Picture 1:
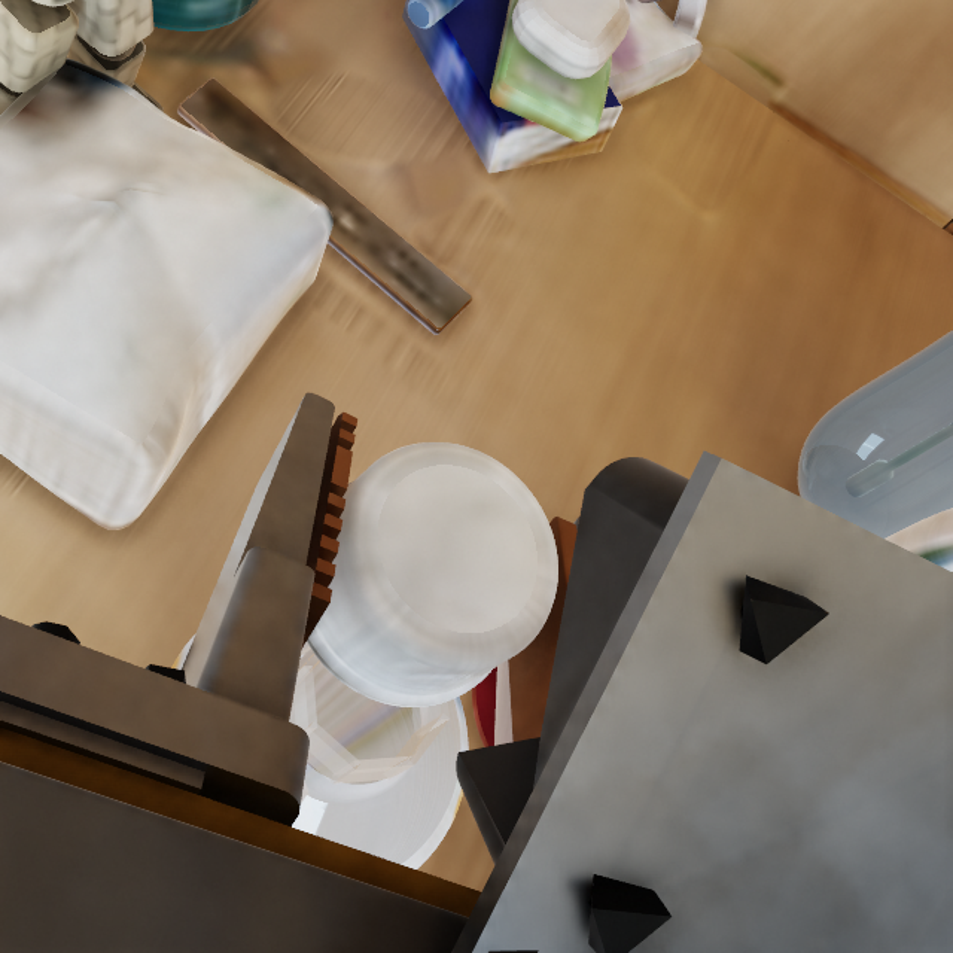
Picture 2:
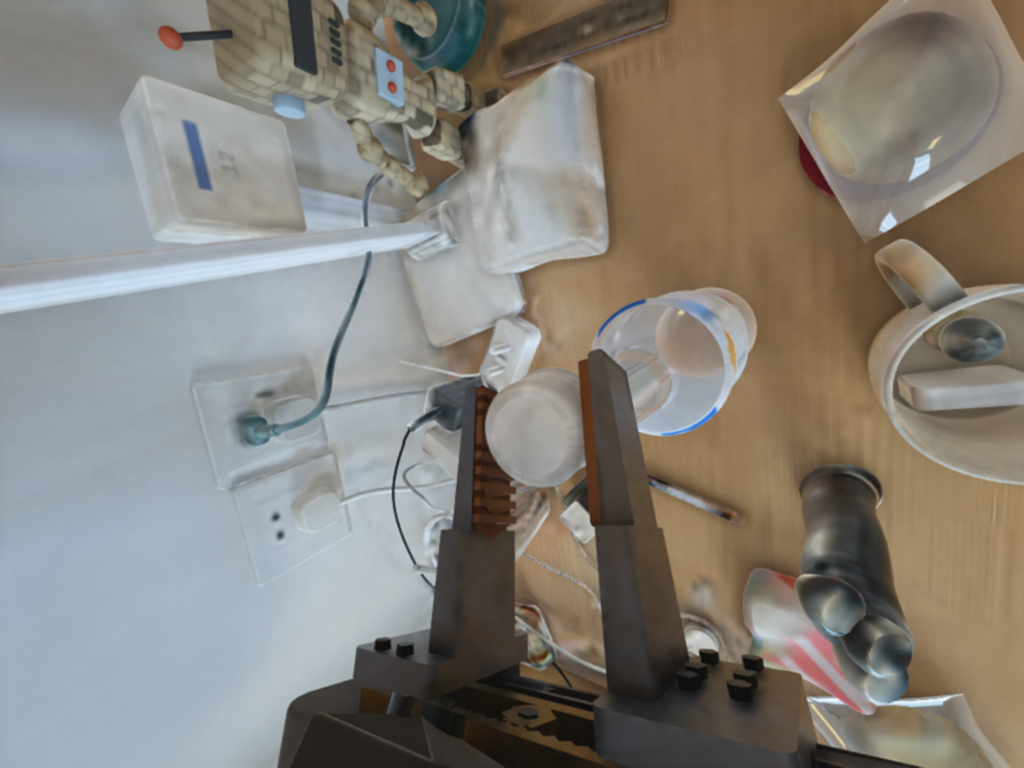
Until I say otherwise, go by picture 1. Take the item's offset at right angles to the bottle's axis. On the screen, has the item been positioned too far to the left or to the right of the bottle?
It has been positioned too far to the left.
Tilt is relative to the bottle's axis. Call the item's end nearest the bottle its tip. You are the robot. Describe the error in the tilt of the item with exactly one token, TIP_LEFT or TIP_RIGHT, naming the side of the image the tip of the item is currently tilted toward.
TIP_LEFT
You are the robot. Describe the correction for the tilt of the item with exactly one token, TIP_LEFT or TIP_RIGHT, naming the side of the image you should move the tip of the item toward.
TIP_RIGHT
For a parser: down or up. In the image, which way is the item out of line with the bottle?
up
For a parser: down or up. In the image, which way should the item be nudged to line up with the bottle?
down
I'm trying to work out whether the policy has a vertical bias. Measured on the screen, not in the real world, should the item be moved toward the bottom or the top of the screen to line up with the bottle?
Bottom
